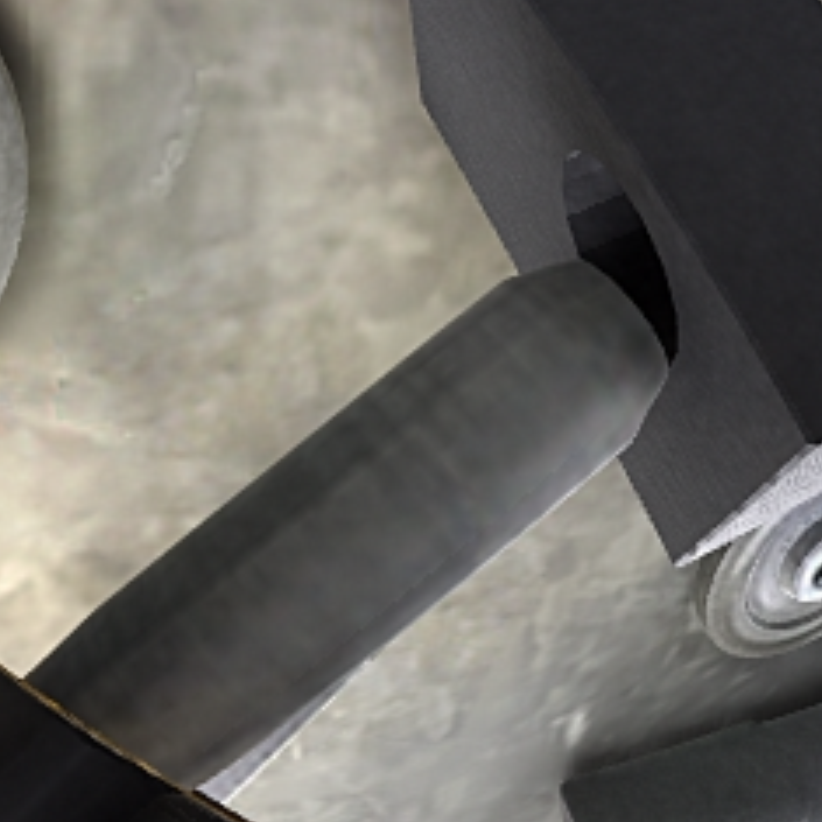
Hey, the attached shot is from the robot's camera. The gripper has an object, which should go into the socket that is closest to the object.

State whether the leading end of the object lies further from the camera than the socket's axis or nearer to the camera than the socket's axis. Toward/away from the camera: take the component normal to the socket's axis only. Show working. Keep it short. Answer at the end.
Leading end at (616, 319), socket at (616, 261)
Gap along the axis ≈ 4.9 mm
Pushed straight in, it lands at (651, 303)
Its miss has a component of 15.5 px nearer to the camera
Scale that way ≈ 2.64 px/mm
Offset = 15.5 / 2.64 = 5.9 mm
=> Nearer
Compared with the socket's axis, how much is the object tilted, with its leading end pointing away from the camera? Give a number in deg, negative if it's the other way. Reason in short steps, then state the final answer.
If it were straight, the object would be seen about 73° from end-on
It's seen about 73° from end-on
Its rear end leans 73 - 73 = 0°
=> 0
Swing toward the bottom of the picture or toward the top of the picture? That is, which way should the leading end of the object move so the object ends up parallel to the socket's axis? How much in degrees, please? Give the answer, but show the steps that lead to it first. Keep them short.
Leading end at (616, 319)
50 mm back along its center line: (278, 596)
If it were straight, that would be at (218, 496)
The difference has a component of 115.0 px toward the bottom of the picture
At about 8.85 px/mm, that's 115.0 / 8.85 = 13.0 mm
Its rear end leans asin(13.0 / 50) = 15° that way, so its leading end points toward the top of the picture
=> 15° down
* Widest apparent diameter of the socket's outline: 236 px
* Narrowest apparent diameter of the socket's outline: 74 px
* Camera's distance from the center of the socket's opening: 11.9 cm
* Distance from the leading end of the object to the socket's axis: 8.6 mm
